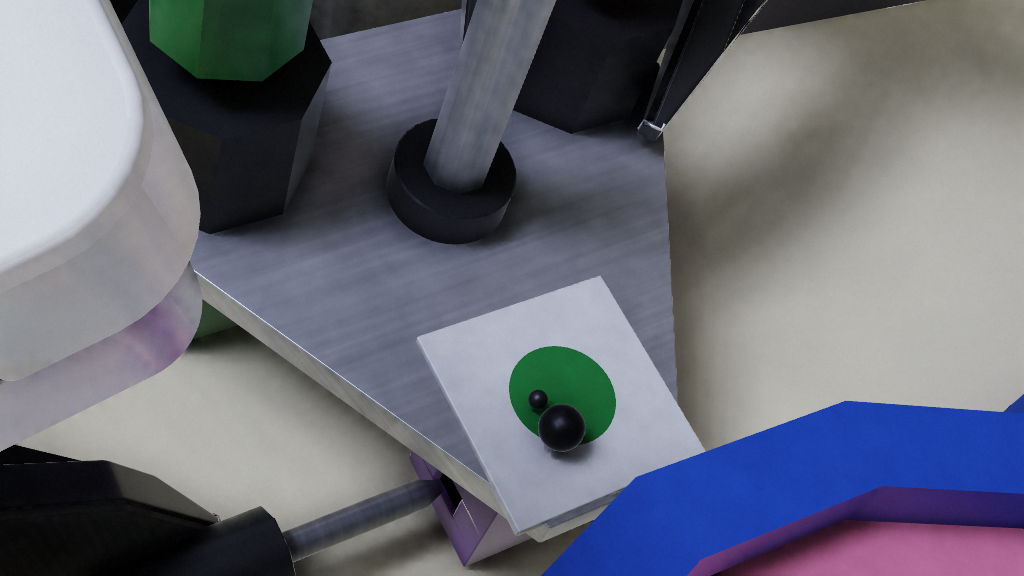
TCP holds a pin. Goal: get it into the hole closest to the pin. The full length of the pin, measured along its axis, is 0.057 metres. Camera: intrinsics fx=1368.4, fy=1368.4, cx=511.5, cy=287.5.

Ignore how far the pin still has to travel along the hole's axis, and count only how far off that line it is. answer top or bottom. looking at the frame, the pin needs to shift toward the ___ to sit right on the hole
bottom

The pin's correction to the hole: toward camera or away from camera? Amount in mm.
Away from camera, 1.8 mm.

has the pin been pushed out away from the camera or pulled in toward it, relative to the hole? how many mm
pulled in toward the camera, 1.8 mm
